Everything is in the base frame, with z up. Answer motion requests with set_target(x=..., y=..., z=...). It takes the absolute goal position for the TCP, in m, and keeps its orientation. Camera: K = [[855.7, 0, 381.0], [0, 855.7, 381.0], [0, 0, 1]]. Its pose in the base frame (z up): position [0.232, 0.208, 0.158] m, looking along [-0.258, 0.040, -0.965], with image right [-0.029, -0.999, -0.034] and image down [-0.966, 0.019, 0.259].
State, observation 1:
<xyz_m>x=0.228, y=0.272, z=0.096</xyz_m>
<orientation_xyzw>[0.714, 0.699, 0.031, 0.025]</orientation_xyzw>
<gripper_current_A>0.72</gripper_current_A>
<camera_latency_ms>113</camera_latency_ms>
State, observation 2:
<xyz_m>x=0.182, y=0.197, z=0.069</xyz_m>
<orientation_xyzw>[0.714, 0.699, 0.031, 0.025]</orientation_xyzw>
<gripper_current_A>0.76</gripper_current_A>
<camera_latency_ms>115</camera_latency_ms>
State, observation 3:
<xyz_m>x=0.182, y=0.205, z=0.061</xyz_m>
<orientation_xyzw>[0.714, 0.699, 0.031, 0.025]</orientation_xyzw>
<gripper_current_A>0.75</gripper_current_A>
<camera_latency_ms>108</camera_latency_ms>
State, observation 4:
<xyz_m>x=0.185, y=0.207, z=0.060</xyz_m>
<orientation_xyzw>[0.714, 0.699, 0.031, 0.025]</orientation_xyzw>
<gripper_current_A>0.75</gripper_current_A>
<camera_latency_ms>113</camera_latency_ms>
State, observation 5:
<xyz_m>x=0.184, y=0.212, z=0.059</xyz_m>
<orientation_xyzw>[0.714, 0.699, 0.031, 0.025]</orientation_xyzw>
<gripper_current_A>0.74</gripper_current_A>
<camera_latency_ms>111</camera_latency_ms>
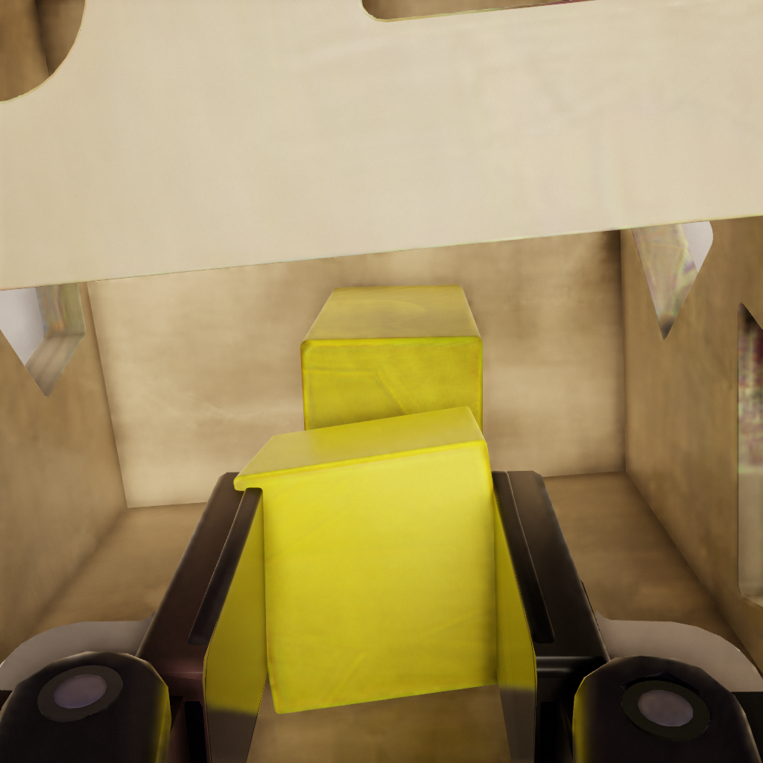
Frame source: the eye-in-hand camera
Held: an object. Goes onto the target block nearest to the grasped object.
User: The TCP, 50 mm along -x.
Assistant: set_target(x=0.134, y=0.212, z=0.059)
